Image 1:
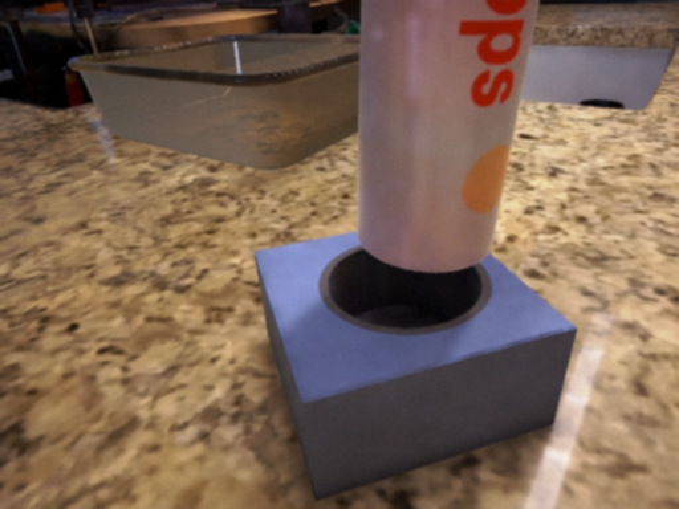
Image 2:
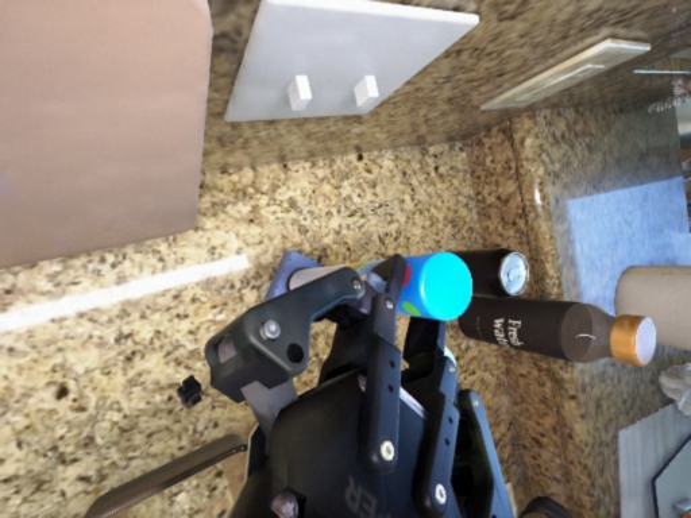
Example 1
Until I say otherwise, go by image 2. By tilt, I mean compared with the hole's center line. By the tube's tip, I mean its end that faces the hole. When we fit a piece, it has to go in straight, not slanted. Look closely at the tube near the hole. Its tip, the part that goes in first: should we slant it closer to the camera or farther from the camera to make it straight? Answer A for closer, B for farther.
A
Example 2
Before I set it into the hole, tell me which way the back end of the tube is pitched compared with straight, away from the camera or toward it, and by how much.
Toward the camera by 2.9°
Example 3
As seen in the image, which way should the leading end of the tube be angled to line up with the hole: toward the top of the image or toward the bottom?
top
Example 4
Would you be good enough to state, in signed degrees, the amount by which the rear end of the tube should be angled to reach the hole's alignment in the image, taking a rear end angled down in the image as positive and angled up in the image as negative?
+2.9°
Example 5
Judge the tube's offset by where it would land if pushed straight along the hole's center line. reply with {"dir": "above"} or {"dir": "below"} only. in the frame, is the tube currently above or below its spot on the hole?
{"dir": "above"}
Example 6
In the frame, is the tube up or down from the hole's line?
It's up from the line in the frame.
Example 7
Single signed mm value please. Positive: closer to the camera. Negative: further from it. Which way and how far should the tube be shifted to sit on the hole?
-4.9
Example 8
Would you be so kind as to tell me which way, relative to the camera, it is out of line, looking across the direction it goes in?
Toward the camera
